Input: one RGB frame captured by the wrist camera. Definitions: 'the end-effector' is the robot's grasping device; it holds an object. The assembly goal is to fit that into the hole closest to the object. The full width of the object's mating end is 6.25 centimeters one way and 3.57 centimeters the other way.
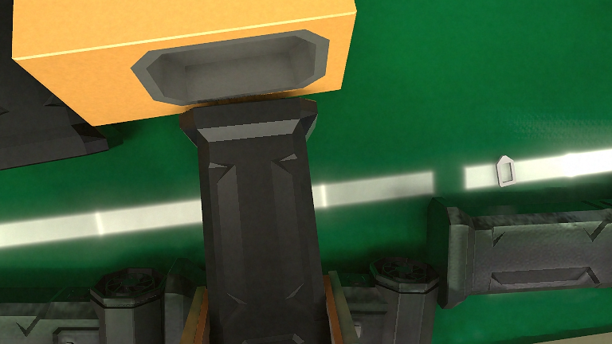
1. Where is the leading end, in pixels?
(250, 114)
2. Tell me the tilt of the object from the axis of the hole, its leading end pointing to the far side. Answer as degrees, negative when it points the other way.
-6
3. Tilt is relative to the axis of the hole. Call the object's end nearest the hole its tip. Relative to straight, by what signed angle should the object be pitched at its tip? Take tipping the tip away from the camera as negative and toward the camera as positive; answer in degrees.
-6°
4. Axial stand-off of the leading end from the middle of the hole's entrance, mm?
4 mm
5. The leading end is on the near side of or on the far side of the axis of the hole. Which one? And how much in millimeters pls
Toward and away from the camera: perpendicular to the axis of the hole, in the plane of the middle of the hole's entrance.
33 mm to the far side
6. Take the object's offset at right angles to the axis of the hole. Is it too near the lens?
No
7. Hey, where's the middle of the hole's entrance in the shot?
(236, 71)
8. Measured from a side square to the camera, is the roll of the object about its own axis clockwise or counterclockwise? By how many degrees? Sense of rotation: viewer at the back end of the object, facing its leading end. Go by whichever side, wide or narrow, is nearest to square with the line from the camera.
3 deg counterclockwise
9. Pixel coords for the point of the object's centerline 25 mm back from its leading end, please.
(255, 165)
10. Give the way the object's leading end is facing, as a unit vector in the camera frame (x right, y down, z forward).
[-0.12, -0.97, 0.19]
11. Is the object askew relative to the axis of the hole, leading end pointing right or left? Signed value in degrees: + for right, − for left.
3
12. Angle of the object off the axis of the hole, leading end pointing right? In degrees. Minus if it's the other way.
3
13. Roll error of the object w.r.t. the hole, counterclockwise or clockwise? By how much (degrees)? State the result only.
0 deg
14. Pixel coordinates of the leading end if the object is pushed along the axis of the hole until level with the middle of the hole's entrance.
(249, 107)
